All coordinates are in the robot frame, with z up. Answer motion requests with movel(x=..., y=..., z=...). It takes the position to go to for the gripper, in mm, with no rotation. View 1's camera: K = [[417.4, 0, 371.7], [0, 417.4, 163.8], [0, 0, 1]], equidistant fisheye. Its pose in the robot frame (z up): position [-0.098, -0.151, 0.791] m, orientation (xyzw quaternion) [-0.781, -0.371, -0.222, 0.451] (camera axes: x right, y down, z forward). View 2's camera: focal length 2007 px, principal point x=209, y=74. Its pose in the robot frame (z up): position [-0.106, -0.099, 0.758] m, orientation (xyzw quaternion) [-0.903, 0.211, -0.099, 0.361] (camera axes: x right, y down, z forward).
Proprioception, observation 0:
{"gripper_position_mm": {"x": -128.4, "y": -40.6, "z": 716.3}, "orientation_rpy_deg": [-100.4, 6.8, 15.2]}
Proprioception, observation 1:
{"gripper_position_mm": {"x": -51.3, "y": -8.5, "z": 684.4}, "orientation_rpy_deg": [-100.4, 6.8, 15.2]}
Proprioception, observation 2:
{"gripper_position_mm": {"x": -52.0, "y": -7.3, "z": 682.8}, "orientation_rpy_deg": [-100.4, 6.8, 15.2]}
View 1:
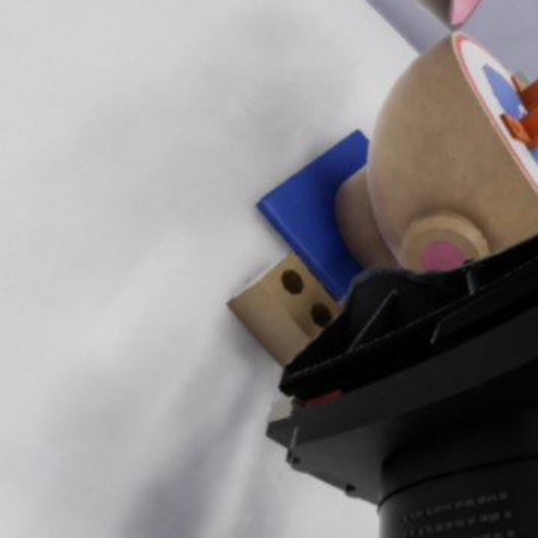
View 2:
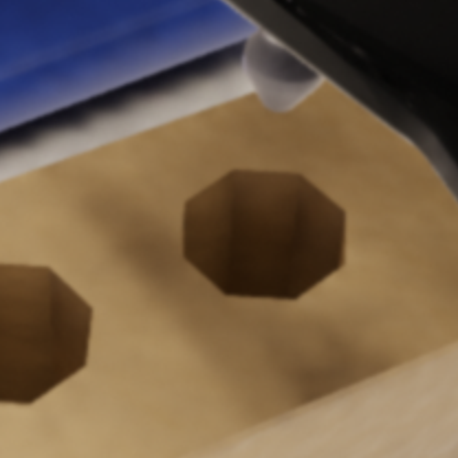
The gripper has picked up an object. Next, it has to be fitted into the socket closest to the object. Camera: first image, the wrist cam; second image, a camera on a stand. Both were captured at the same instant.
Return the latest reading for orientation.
[-100.4, 6.8, 15.2]
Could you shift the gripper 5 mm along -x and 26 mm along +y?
movel(x=-57.0, y=18.7, z=682.8)
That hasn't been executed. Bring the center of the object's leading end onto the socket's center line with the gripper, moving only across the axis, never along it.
movel(x=-50.4, y=-4.0, z=682.8)
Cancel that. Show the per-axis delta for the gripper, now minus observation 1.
{"x": -0.7, "y": 1.2, "z": -1.6}
